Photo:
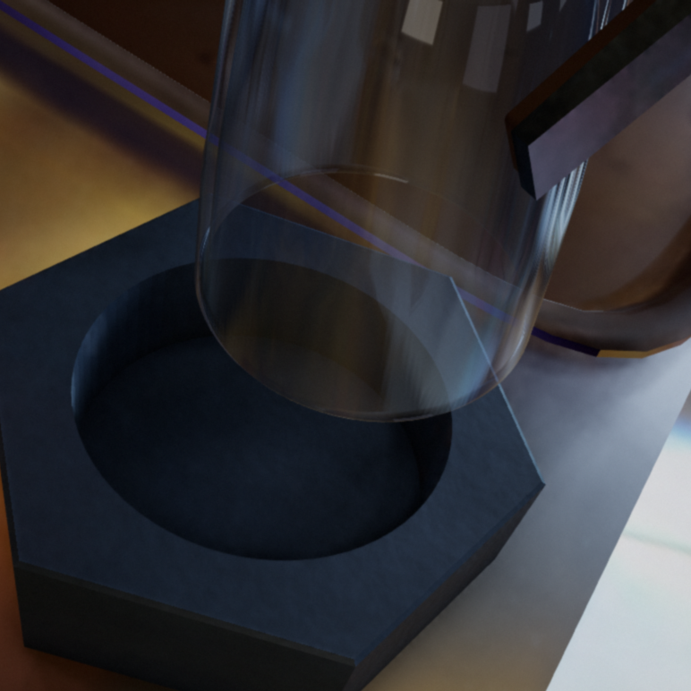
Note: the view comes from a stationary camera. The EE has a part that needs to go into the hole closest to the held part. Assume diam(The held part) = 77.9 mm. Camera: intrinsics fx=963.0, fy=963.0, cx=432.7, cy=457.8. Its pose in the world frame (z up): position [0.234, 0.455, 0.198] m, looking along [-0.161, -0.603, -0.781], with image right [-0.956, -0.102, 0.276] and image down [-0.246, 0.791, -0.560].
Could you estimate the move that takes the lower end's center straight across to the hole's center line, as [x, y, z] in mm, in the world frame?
[14.8, 32.6, 0.0]
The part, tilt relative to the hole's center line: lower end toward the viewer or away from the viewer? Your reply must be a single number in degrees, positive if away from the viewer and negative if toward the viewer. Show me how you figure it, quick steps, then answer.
If it were straight, the part would be seen about 47° from end-on
It's seen about 43° from end-on
Its rear end leans 47 - 43 = 4° toward the viewer, so its lower end points away from the viewer
Answer: 4
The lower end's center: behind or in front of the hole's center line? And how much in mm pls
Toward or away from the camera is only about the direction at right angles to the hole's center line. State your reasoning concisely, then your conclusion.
Lower end at (368, 286), hole at (272, 393)
Gap along the axis ≈ 6.7 mm
Pushed straight in, it lands at (361, 306)
Its miss has a component of 108.9 px away from the viewer
Scale that way ≈ 3.3 px/mm
Offset = 108.9 / 3.3 = 33.0 mm
Answer: behind, 33.0 mm
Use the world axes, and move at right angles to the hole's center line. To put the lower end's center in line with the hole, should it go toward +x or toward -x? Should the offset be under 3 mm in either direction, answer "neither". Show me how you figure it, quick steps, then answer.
Move to the right ≈ -13.9 mm, along [-1.00, 0.03, 0.00]
Move away from the viewer ≈ -33.0 mm, along [-0.03, -1.00, 0.00]
x: -13.9 × -1.0 + -33.0 × -0.03 = 14.9 mm
Answer: +x
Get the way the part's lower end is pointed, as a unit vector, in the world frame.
[-0.08, -0.06, -1.00]
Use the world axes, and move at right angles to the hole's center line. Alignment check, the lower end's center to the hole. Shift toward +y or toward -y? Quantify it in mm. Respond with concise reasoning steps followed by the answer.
Move to the right ≈ -13.9 mm, along [-1.00, 0.03, 0.00]
Move away from the viewer ≈ -33.0 mm, along [-0.03, -1.00, 0.00]
y: -13.9 × 0.03 + -33.0 × -1.0 = 32.6 mm
Answer: +y, 32.6 mm
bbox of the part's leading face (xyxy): [196, 170, 529, 424]
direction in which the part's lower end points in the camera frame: [-0.20, 0.53, 0.82]
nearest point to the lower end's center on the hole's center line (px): (276, 374)
